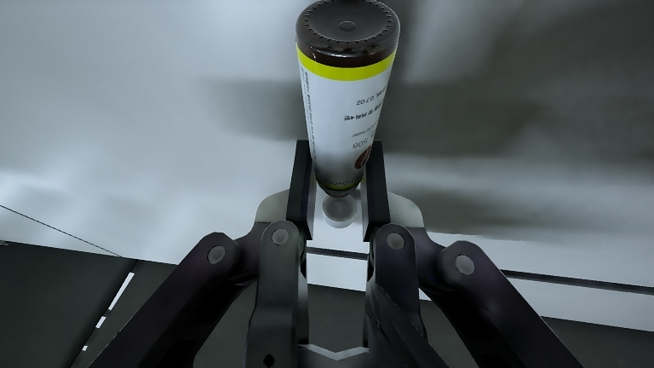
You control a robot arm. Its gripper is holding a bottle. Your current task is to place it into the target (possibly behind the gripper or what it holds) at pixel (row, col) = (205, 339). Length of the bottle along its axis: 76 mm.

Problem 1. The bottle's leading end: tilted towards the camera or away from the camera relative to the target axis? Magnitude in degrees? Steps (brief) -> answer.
If it were straight, the bottle would be seen about 36° from end-on
It's seen about 29° from end-on
Its tail end leans 36 - 29 = 7° towards the camera, so its leading end points away from the camera
Final answer: away, 7 degrees
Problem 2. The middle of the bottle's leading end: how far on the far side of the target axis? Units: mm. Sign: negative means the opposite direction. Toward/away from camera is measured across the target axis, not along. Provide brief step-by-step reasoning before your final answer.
Leading end at (337, 183), target at (339, 205)
Gap along the axis ≈ 26.2 mm
Pushed straight in, it lands at (336, 209)
Its miss has a component of 3.4 px towards the camera
Scale that way ≈ 1.41 px/mm
Offset = 3.4 / 1.41 = 2.4 mm
Final answer: -2.4
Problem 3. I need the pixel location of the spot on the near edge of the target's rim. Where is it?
(338, 219)
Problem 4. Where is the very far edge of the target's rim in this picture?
(340, 193)
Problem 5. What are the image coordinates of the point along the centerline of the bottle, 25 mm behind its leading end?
(339, 155)
